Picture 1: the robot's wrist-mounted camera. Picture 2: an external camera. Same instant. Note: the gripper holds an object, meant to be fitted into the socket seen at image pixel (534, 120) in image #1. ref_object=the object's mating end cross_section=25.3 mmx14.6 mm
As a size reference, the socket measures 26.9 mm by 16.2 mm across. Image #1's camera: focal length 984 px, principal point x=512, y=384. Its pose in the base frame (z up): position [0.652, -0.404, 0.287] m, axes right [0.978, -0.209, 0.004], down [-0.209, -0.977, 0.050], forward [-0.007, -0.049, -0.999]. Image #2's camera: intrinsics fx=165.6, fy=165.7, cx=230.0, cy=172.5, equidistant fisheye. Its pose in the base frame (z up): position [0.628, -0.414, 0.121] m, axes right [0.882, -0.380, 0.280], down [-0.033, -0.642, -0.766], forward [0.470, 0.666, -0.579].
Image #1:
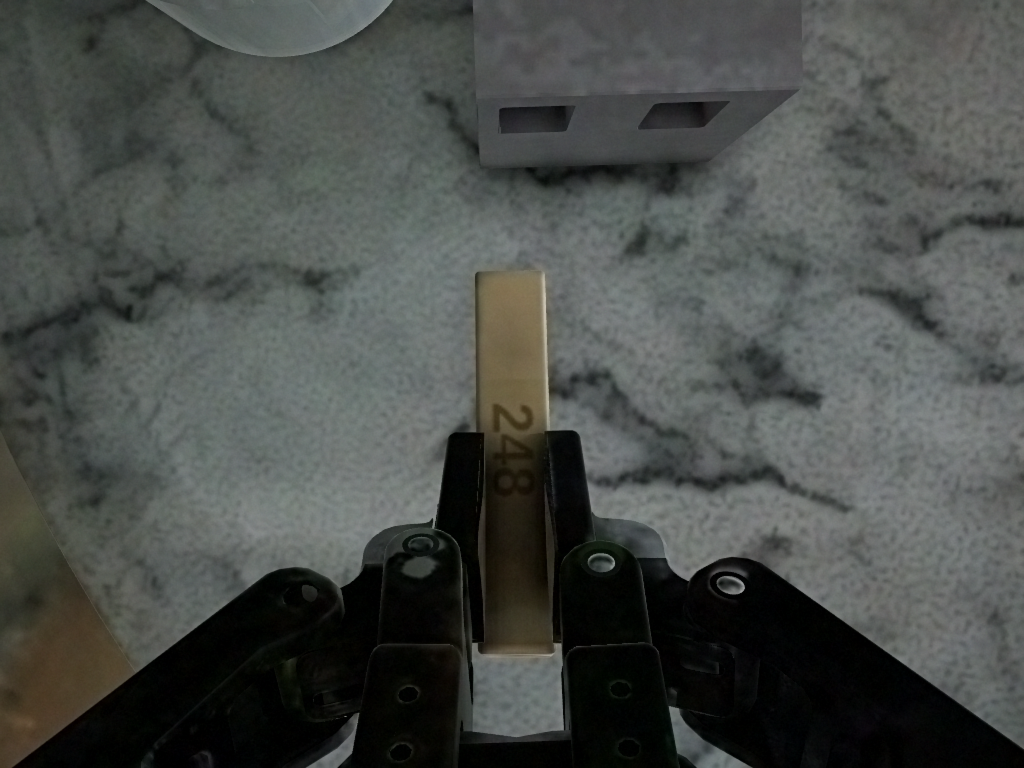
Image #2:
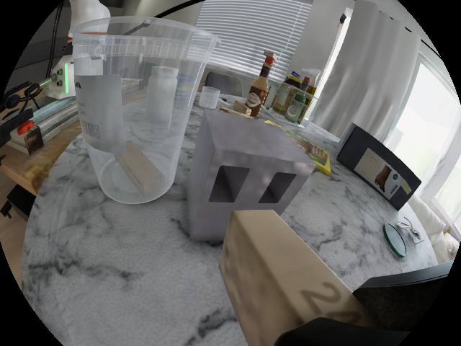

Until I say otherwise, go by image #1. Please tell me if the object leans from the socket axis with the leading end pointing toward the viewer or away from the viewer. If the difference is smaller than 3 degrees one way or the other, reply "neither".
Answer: Away

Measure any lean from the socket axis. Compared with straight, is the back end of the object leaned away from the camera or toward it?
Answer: Toward the camera

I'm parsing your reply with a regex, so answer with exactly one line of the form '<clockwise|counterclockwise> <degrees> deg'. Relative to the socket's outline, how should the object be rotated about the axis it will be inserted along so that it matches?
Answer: clockwise 2 deg

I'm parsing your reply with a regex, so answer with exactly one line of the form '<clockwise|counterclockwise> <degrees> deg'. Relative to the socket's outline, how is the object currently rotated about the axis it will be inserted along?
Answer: counterclockwise 2 deg

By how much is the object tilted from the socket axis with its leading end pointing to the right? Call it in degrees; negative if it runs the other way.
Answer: 1

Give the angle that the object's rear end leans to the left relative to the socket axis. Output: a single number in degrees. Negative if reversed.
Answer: 1

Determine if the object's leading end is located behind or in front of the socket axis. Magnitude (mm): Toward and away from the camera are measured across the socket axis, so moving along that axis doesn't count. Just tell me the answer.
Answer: In front, 12.3 mm

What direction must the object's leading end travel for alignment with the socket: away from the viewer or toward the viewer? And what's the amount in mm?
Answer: Away, 12.3 mm

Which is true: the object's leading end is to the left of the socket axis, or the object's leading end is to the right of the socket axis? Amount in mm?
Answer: Left, 6.5 mm

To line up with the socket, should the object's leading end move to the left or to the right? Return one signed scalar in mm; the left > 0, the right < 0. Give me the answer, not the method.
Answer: -6.5
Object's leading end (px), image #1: x=510, y=292
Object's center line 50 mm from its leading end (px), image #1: x=512, y=525
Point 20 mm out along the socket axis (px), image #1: x=537, y=209
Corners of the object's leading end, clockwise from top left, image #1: x=474, y=269, x=544, y=268, x=542, y=313, x=480, y=314
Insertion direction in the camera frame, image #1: [-0.03, -1.00, -0.05]
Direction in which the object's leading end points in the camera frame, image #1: [-0.01, -0.96, 0.30]
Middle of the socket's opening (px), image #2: x=228, y=186
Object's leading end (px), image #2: x=243, y=240
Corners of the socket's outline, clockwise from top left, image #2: x=220, y=164, x=250, y=168, x=234, y=202, x=208, y=201
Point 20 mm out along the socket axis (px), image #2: x=237, y=216
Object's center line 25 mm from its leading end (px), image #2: x=279, y=305
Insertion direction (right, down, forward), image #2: [-0.22, -0.64, 0.74]
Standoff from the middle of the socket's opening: 39.0 mm
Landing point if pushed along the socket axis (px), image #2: x=221, y=167
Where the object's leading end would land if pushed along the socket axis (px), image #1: x=504, y=108

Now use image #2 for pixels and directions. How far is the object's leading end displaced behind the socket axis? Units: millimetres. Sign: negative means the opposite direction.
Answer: -14.0

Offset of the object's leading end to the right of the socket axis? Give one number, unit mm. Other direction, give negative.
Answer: -0.3
